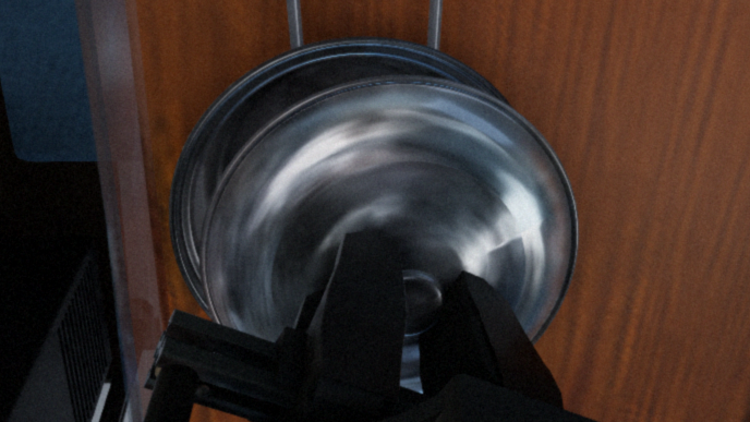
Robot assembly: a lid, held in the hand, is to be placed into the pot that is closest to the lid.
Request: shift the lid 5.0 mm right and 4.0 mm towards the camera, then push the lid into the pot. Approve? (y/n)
No. That move goes the wrong way. Move the lid 5.0 mm left and 4.0 mm towards the camera. Then push it straight in.

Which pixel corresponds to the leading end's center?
(392,259)

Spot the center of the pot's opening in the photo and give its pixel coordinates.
(363,225)

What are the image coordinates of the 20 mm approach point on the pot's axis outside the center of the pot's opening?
(372,261)

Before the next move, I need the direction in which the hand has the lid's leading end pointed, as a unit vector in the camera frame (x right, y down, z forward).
[-0.17, -0.44, 0.88]

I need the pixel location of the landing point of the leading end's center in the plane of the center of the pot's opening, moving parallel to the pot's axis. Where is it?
(384,233)
